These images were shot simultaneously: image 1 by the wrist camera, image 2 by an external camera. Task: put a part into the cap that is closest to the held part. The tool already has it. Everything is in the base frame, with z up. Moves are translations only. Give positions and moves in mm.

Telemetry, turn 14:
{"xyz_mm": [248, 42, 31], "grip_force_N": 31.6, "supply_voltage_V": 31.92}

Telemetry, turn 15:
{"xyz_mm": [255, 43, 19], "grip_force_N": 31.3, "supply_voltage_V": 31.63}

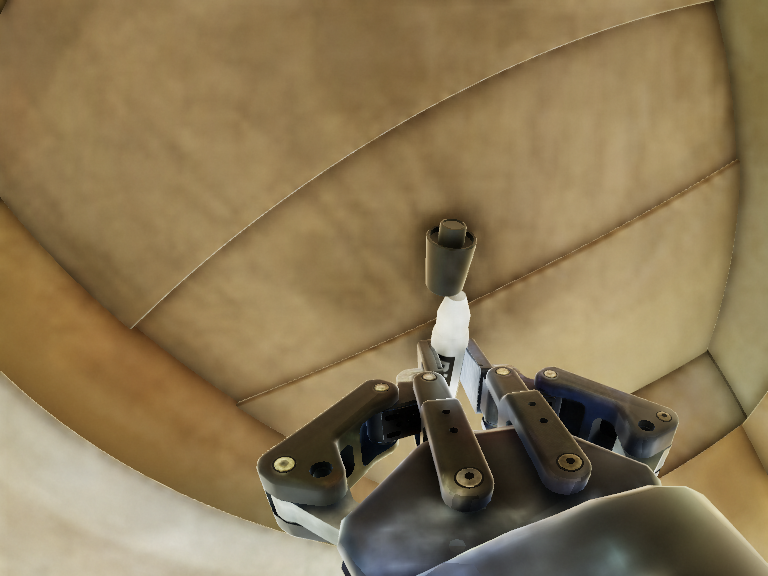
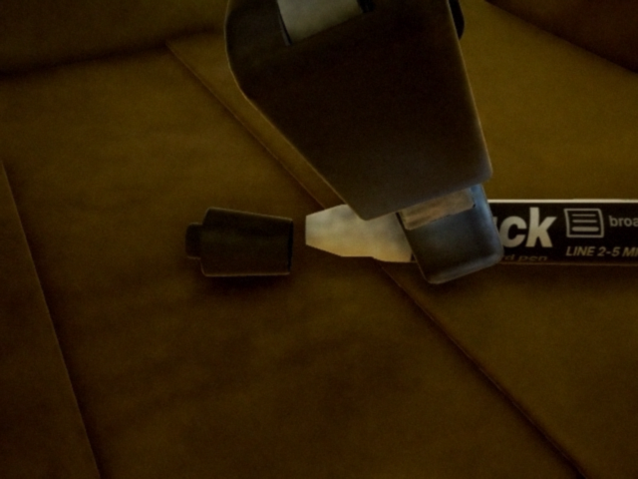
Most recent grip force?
31.3 N
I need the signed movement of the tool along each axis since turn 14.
[7, 1, -12]
